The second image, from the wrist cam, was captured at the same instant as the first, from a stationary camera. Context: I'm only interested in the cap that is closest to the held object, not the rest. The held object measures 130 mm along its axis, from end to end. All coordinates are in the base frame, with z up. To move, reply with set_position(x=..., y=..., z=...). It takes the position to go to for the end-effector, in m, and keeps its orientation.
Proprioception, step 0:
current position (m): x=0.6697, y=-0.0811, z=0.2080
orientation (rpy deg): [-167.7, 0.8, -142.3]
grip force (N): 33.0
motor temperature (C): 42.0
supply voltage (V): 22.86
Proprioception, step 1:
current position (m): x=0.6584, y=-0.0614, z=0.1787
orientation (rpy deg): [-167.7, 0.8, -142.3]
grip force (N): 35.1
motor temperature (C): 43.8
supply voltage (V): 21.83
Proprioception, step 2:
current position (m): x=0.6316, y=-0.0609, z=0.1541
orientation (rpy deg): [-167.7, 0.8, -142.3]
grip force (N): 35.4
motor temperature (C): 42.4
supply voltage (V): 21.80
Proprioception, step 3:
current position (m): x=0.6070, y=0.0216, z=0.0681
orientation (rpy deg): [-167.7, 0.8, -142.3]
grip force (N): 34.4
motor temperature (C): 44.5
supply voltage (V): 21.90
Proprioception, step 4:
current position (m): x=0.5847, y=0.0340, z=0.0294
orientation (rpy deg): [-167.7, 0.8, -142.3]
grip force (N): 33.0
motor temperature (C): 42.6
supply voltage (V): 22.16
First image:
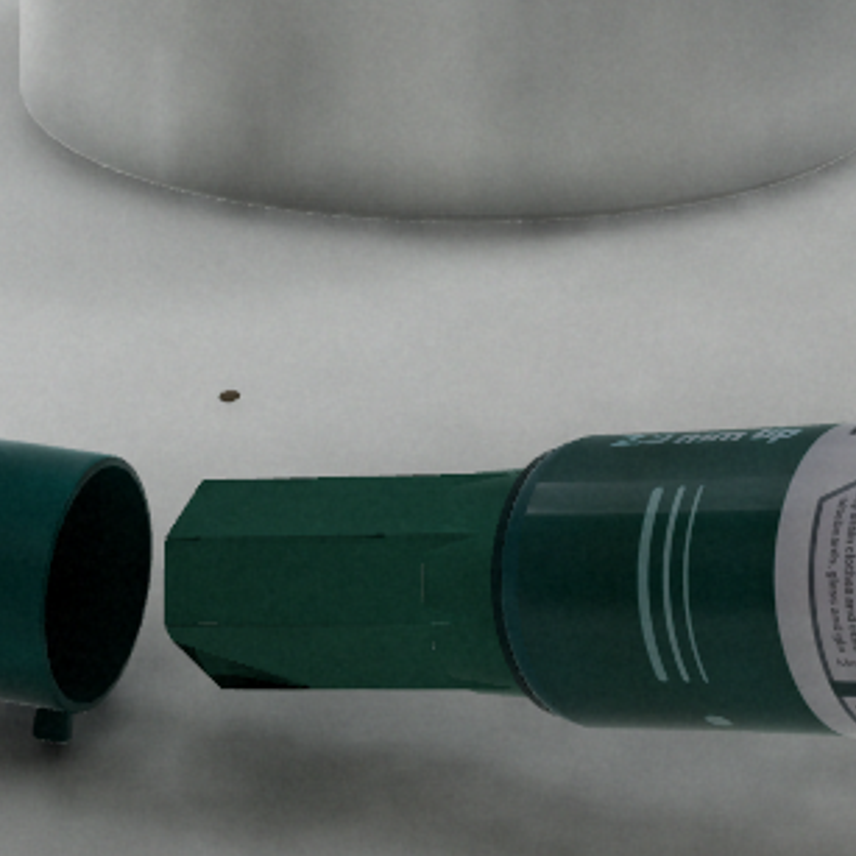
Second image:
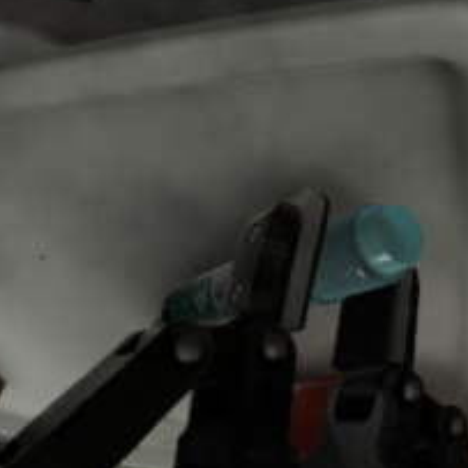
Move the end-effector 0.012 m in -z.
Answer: set_position(x=0.5847, y=0.0340, z=0.0174)
